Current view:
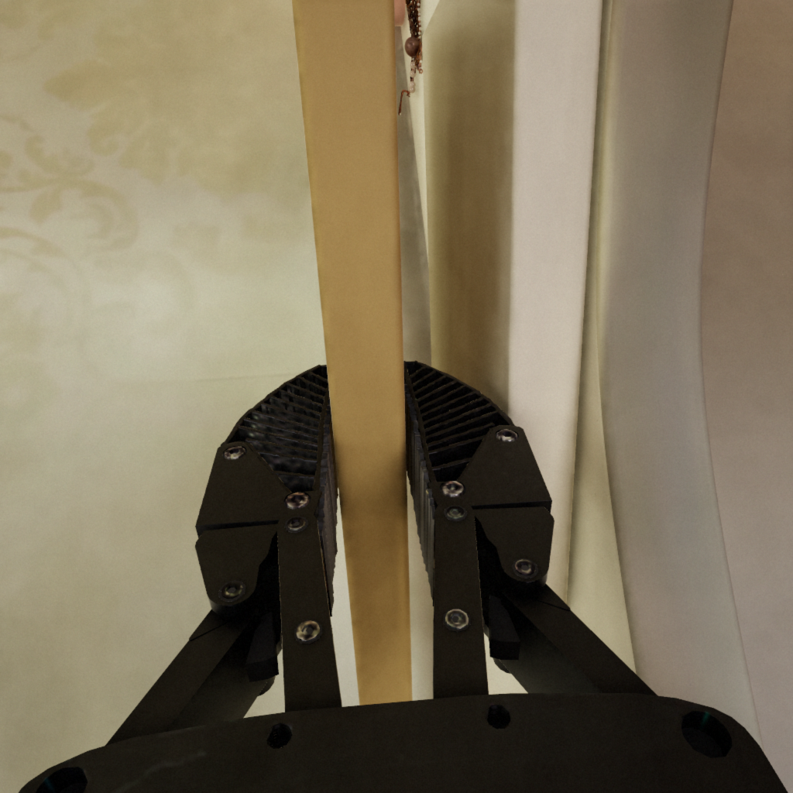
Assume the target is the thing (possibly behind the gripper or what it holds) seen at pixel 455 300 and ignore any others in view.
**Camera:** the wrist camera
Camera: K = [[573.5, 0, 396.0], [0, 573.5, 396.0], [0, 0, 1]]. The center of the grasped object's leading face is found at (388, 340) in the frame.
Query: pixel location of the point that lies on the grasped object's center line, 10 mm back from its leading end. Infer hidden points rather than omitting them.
(361, 341)
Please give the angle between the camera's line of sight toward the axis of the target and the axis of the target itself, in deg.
80
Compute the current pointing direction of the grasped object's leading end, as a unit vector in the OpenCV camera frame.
[1.00, -0.06, 0.05]
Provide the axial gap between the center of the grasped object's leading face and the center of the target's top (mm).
28
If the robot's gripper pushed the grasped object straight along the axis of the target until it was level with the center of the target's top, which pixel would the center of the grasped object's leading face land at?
(462, 335)
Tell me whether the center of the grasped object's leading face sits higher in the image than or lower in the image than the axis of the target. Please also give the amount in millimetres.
13 mm lower
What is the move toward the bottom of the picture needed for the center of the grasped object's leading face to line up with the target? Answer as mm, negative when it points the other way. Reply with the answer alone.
-13
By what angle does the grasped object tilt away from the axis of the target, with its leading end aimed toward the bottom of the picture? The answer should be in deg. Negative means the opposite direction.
1
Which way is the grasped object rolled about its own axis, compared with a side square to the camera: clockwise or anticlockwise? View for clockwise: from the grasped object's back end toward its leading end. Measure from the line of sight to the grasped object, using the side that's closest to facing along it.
clockwise
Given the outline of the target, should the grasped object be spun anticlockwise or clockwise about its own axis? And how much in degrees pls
9° anticlockwise
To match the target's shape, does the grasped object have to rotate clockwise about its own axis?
no
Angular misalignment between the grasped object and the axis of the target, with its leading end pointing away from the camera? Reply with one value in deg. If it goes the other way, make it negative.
-1
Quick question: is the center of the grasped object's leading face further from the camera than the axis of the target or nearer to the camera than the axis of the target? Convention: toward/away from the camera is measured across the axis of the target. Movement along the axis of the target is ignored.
nearer
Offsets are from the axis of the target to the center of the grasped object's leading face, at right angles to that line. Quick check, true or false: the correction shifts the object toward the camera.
False
